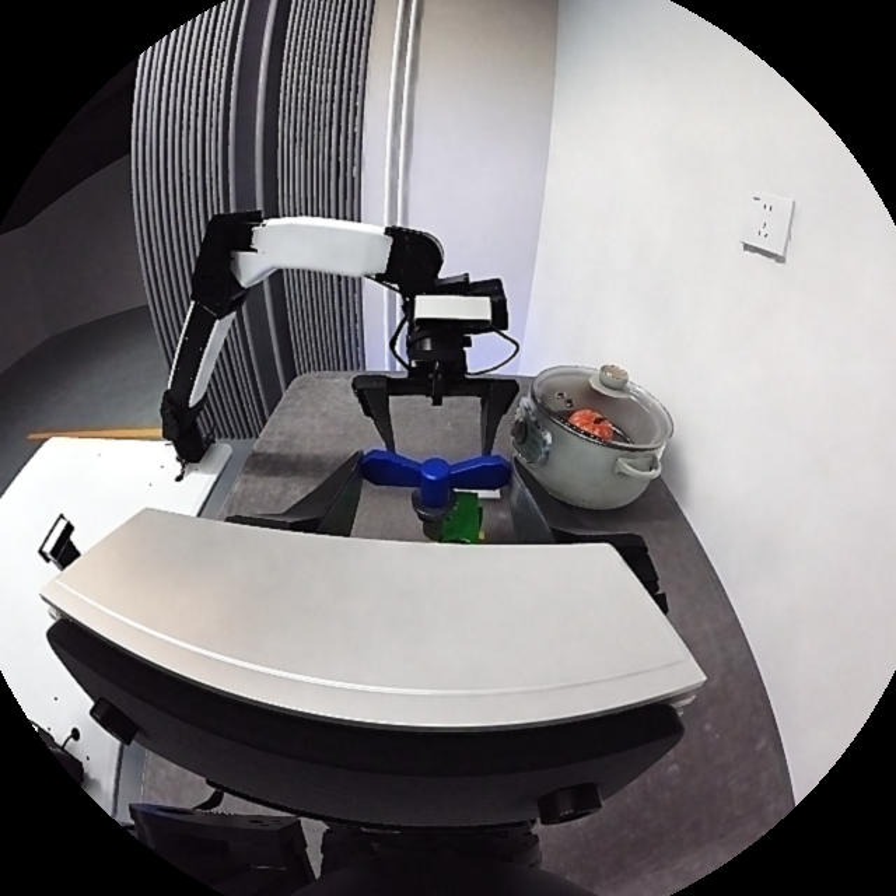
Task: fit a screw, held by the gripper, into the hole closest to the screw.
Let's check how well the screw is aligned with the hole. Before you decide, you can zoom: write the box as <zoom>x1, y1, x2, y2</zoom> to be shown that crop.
<zoom>350, 450, 500, 600</zoom>
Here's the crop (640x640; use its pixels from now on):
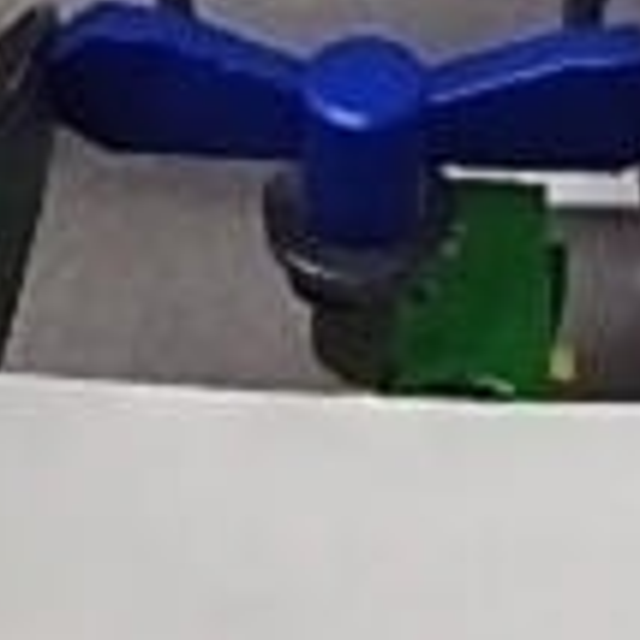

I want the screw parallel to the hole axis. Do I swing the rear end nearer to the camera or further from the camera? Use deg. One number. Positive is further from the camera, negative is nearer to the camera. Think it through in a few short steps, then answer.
If it were straight, the screw would be seen about 37° from end-on
It's seen about 36° from end-on
Its rear end leans 37 - 36 = 1° nearer to the camera, so its bottom points further from the camera
=> 1

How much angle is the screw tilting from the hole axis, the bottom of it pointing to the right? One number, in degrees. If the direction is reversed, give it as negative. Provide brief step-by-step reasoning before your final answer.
Bottom at (354, 349)
50 mm back along its center line: (366, 90)
If it were straight, that would be at (367, 84)
The difference has a component of 0.2 px to the right
At about 8.84 px/mm, that's 0.2 / 8.84 = 0.0 mm
Its rear end leans asin(0.0 / 50) = 0° that way
=> 0
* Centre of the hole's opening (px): (469, 434)
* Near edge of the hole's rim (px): (465, 492)
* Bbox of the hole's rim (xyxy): [400, 379, 538, 492]
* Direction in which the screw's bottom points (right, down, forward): [-0.06, 0.76, 0.64]
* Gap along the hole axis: 15.6 mm
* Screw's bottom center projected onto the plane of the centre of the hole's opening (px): (352, 412)
